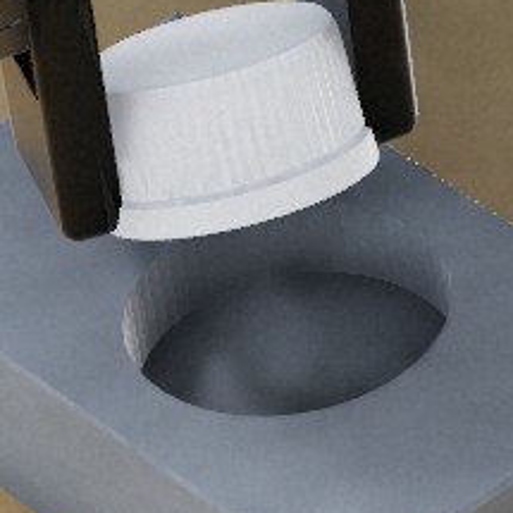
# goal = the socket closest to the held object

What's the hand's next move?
Swing the held object's upper end 5° to the right and 24° nearer to the camera, pivoting on its lower end. Shift the held object 0.3 cm to the right and 0.7 cm nearer to the camera. Then guide it straight in.
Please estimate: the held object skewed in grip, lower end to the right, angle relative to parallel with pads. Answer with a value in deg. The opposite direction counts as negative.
0
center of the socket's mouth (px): (287,307)
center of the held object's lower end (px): (240,190)
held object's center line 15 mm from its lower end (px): (207,62)
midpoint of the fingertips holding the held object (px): (217,145)
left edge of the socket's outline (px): (123,335)
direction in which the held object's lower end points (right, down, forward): [0.25, 0.93, 0.28]
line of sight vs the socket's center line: 51°
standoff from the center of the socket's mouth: 1.2 cm
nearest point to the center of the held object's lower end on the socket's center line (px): (272,225)
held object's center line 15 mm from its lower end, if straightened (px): (222,84)
